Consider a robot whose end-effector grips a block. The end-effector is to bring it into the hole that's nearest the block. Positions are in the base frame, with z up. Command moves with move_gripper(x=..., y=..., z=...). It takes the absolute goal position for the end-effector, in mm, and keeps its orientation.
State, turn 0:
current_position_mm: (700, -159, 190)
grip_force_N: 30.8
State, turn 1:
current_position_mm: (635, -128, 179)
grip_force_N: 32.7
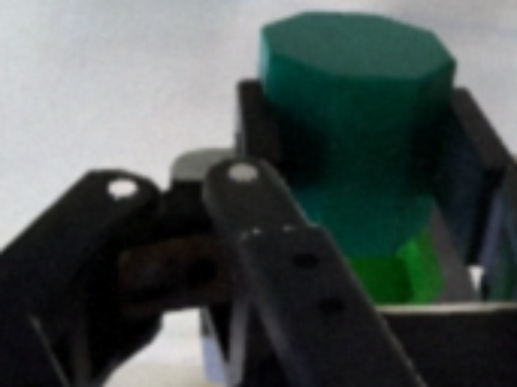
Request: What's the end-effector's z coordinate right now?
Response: 179
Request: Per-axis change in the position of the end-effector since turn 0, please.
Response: (-65, 31, -11)
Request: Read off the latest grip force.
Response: 32.7 N
